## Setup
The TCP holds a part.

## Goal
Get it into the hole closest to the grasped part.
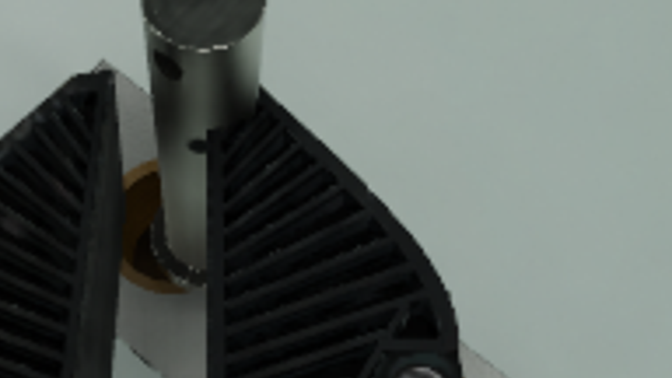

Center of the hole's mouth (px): (170, 224)
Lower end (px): (206, 240)
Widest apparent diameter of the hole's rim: 115 px
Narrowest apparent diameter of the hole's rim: 112 px
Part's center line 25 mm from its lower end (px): (205, 171)
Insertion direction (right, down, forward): [0.06, 0.20, 0.98]
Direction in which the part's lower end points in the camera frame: [0.06, 0.42, 0.90]

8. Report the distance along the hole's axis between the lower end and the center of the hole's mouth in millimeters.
Hard to tell when looking along the axis: roughly 0 to 13 mm. A side view would help.
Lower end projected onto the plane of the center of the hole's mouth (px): (206, 244)
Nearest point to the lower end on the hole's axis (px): (169, 220)

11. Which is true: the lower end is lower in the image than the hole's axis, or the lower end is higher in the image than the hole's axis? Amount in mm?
3.6 mm lower

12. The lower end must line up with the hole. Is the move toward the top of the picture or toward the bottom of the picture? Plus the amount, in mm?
3.6 mm up

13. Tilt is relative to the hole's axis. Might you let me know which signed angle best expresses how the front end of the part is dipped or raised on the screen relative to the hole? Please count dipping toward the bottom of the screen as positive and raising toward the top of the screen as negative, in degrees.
+13°

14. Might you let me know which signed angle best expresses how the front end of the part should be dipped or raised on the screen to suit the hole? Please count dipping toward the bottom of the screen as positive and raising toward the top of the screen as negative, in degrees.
-13°
